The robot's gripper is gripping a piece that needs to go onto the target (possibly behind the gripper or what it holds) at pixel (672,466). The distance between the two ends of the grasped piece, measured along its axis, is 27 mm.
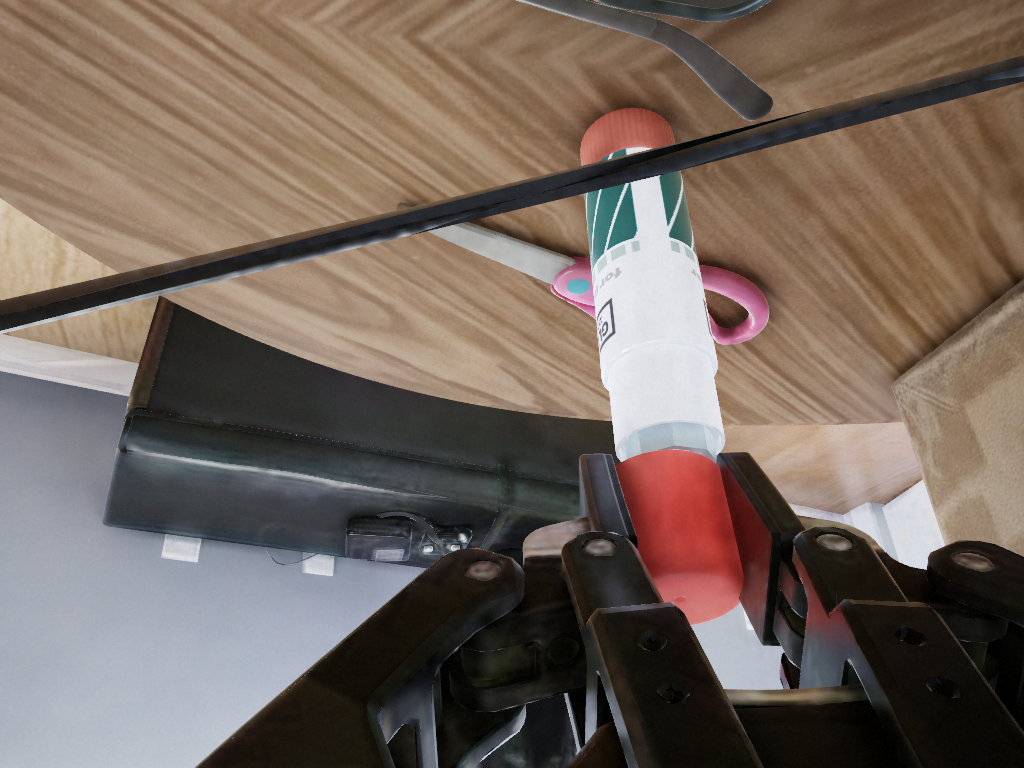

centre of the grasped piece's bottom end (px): [661, 486]
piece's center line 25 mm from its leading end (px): [679, 593]
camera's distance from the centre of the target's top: 17.4 cm
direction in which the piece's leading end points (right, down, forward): [-0.01, -0.74, 0.67]
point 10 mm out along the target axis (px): [678, 510]
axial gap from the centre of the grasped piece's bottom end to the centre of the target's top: 3.0 mm
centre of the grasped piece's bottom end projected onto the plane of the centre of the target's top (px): [659, 473]
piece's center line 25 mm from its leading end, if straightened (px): [676, 601]
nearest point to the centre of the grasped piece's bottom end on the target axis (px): [674, 479]

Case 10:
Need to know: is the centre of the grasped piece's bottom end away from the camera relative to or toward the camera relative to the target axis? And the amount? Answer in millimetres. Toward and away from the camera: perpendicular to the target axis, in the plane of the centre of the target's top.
away, 2.7 mm

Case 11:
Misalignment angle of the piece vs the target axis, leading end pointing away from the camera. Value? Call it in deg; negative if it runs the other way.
9

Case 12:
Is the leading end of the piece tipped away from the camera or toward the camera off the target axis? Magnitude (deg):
away, 9 degrees

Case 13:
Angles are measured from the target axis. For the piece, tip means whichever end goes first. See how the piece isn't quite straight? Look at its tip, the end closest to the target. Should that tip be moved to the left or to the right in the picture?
Right

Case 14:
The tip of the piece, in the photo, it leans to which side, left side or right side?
left
